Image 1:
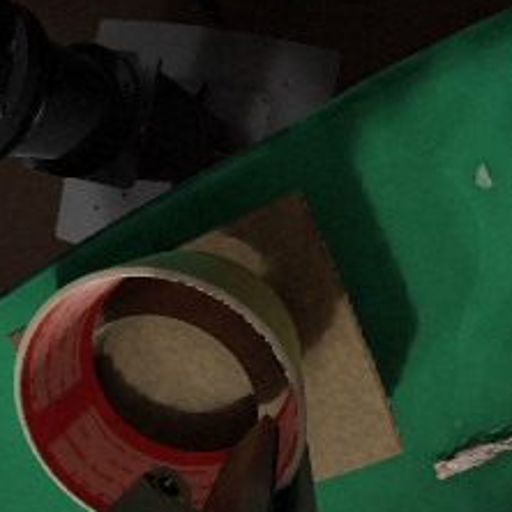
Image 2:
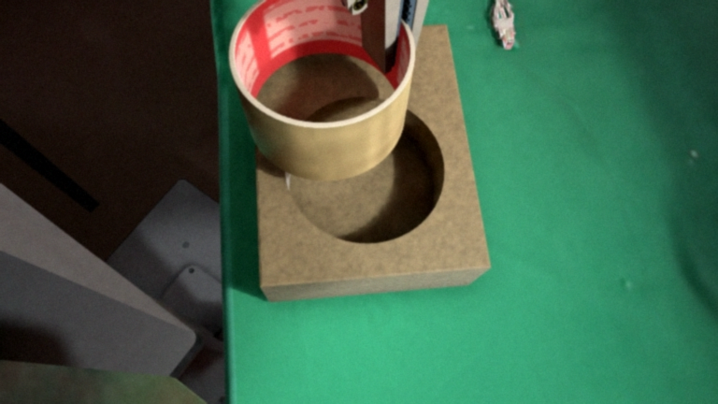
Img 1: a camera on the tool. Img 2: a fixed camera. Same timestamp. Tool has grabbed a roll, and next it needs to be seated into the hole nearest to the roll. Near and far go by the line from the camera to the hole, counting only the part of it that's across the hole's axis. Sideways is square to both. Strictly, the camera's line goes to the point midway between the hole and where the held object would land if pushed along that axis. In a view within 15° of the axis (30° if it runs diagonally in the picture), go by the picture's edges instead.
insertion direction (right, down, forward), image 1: [0.26, -0.18, 0.95]
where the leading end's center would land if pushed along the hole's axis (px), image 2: (326, 121)
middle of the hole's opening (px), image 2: (365, 166)
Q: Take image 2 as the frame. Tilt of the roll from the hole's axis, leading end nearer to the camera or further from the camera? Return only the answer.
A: nearer
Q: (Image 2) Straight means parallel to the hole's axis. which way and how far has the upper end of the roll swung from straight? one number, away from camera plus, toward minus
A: +4°
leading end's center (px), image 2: (326, 111)
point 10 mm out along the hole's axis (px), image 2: (366, 158)
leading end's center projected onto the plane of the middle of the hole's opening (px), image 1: (195, 350)
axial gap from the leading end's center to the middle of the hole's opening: 11.1 mm
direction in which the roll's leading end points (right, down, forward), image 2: [-0.02, 0.41, 0.91]
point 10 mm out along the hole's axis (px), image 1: (150, 421)
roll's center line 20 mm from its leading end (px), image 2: (325, 88)
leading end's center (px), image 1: (187, 361)
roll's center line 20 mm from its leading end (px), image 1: (173, 382)
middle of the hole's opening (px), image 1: (158, 409)
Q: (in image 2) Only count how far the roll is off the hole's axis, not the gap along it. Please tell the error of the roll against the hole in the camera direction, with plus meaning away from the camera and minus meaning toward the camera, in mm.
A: +24.5 mm
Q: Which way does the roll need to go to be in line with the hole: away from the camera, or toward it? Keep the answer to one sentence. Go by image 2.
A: It needs to go toward the camera.
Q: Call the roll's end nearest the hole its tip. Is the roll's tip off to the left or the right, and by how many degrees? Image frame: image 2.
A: The right, 2°
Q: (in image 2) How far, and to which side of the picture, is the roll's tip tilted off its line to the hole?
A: 2° to the right
